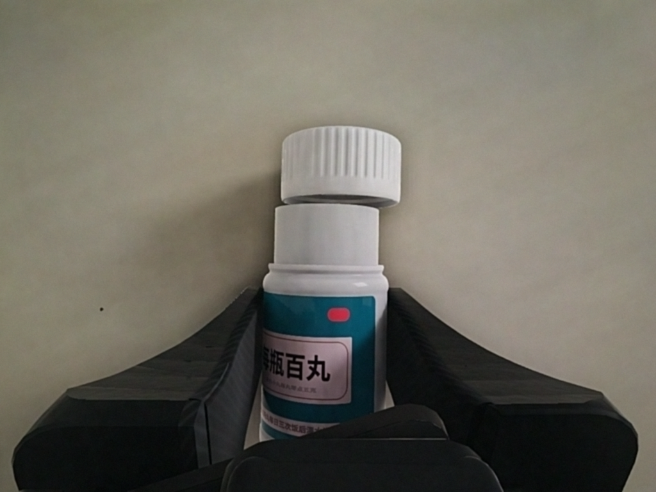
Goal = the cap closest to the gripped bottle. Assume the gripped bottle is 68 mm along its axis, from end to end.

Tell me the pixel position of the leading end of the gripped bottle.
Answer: (327, 210)

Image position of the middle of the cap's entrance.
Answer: (340, 202)

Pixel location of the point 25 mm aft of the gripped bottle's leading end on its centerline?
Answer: (325, 295)

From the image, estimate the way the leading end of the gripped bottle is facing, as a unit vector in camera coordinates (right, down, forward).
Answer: [0.02, -1.00, 0.03]

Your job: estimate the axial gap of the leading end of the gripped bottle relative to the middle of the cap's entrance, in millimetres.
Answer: 2.7

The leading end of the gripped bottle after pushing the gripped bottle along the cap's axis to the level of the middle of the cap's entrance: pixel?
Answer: (327, 201)

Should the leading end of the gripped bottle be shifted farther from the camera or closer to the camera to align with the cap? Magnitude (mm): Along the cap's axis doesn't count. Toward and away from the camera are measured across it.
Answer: Unclear from this view: somewhere between 4.0 mm closer and 6.0 mm farther. I'd look again from closer, or from another side.

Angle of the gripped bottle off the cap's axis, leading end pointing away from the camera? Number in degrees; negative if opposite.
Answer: 1

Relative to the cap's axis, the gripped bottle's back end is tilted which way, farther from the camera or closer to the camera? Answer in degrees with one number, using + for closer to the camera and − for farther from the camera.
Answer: 1
